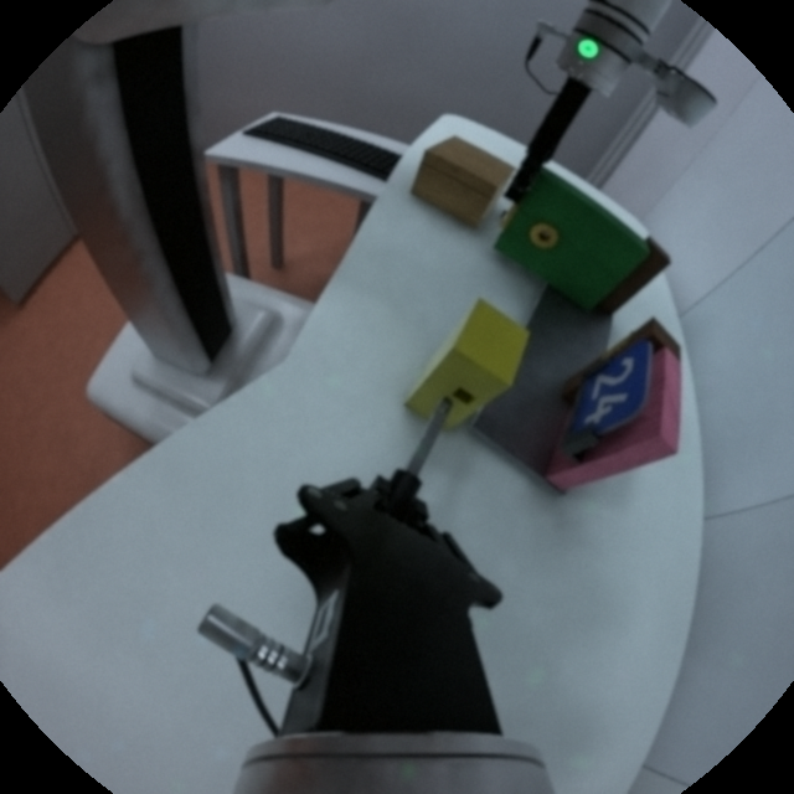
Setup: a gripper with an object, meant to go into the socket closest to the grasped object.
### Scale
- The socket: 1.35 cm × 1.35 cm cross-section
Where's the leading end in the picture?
(447, 399)
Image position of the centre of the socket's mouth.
(463, 396)
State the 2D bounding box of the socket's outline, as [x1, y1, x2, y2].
[451, 386, 477, 405]
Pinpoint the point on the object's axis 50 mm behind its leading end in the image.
(414, 465)
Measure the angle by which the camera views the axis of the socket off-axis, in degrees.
57.6°
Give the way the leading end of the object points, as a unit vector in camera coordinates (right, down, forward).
[0.45, -0.75, 0.48]
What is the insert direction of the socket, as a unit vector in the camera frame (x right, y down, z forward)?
[0.46, -0.76, 0.45]
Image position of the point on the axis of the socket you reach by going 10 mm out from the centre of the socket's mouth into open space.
(458, 408)
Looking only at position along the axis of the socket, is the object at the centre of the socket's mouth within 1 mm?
no
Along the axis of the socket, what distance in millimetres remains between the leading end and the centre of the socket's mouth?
7 mm
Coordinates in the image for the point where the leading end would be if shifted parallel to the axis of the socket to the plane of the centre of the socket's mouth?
(452, 390)
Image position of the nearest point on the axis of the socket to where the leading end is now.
(459, 405)
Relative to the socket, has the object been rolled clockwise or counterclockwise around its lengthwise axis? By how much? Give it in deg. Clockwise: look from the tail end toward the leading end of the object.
Hard to tell from this view: somewhere between 28.0° clockwise and 16.0° counterclockwise. I'd look again from closer, or from another side.
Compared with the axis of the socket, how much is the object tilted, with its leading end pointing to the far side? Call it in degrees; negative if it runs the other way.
1.6
